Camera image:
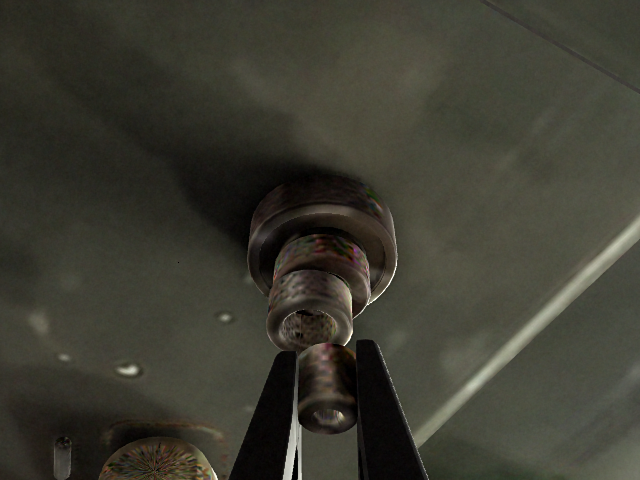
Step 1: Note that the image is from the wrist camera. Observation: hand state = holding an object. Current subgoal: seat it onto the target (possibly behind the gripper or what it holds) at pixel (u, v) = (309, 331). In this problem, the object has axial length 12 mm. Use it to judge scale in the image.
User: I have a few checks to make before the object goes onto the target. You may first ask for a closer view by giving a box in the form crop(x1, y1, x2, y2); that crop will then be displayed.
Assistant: crop(230, 240, 430, 440)
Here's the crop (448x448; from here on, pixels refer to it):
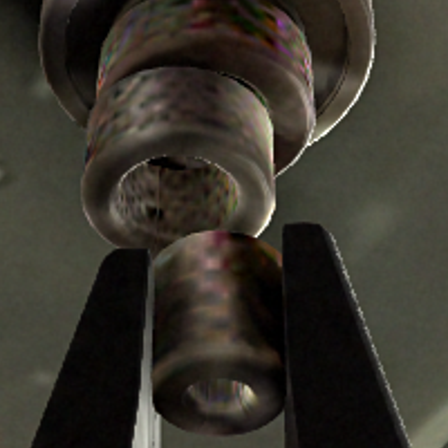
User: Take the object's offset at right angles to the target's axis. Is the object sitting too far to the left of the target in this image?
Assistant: No
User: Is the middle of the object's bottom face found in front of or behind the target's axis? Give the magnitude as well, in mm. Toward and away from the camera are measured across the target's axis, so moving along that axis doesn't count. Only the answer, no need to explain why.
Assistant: 2.3 mm behind
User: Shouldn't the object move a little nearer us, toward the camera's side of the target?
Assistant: Yes
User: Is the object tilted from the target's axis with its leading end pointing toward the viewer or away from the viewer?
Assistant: toward
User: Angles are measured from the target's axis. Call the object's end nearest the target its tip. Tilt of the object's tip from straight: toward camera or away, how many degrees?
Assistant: Toward, 5°
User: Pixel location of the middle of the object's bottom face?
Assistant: [219, 268]
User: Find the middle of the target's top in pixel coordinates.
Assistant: [178, 205]
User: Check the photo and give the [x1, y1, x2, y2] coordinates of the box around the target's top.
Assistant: [80, 135, 275, 270]
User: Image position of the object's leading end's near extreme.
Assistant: [220, 223]
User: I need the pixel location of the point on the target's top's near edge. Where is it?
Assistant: [177, 134]
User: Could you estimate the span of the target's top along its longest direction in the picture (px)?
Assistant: 195
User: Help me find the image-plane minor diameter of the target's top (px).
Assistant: 135
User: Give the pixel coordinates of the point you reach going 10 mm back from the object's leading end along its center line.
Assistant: [220, 374]
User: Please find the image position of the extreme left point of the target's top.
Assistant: [79, 205]
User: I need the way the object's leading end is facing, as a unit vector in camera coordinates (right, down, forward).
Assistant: [0.00, -0.69, 0.72]
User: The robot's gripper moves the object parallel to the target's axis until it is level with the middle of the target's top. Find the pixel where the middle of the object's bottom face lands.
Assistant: [219, 225]
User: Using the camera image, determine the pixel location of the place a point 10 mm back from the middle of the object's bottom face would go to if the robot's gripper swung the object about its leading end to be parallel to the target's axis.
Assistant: [220, 368]
